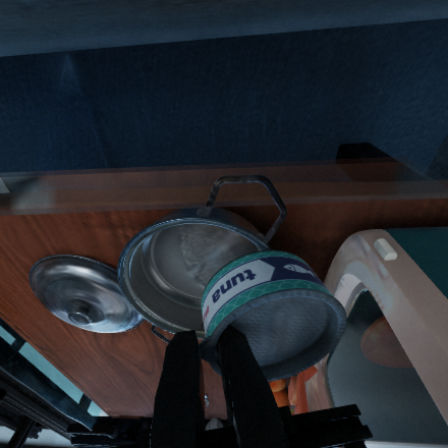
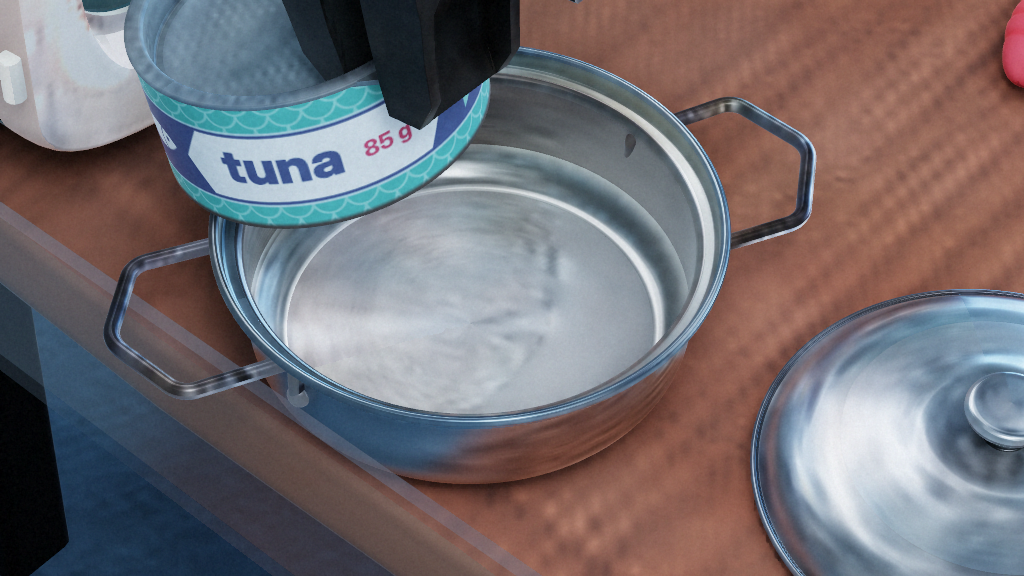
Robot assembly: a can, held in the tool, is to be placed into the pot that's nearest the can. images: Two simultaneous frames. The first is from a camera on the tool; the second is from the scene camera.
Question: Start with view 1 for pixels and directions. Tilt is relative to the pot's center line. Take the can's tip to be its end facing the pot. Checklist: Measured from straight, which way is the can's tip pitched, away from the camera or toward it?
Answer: The tip is pitched 5° away from the camera.
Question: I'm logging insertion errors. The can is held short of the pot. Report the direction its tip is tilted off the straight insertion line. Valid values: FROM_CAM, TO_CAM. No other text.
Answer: FROM_CAM
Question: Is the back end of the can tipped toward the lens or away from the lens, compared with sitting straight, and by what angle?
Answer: Toward the lens, 5°
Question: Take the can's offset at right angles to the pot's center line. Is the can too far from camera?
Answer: No
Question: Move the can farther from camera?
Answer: Yes
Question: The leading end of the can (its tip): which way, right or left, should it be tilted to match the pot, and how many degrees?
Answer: Right, 13°
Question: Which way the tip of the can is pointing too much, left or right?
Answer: It points too much to the left.
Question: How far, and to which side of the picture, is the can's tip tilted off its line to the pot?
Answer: 13° to the left
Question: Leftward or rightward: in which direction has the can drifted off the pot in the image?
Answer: Rightward
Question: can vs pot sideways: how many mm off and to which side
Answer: 33.2 mm, right
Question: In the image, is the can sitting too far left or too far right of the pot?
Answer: Right
